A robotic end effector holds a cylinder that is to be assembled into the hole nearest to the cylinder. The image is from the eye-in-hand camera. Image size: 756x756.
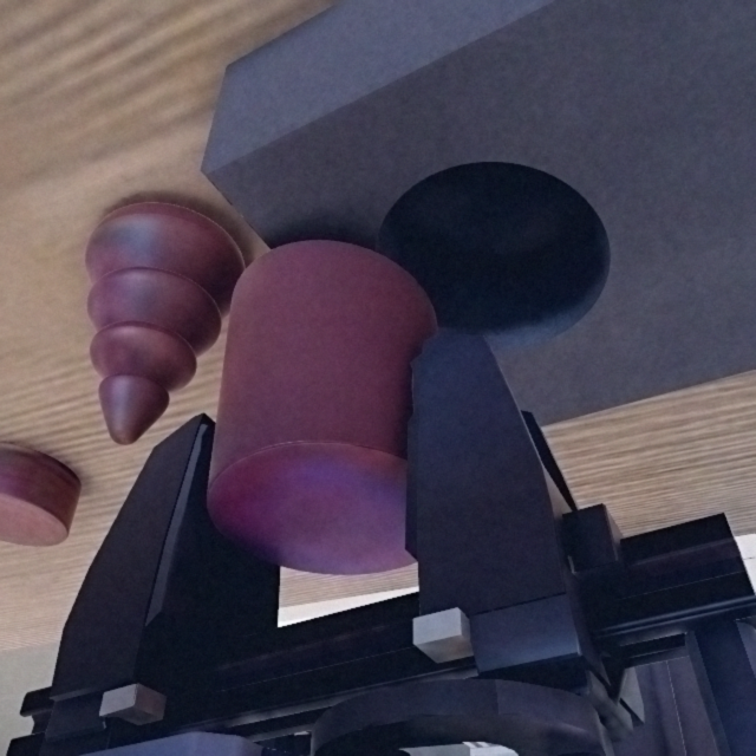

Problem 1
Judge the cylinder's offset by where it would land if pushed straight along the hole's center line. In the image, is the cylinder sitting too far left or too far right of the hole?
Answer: Left
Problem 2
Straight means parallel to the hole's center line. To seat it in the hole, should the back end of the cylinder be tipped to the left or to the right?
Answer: left
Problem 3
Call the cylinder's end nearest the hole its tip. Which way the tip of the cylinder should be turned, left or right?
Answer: It should be turned to the right.
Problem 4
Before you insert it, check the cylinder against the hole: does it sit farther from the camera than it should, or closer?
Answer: Farther
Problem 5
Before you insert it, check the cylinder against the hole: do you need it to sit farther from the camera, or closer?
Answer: Closer
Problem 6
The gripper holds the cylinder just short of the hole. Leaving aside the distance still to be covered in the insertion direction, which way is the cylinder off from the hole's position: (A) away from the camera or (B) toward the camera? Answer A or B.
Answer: A
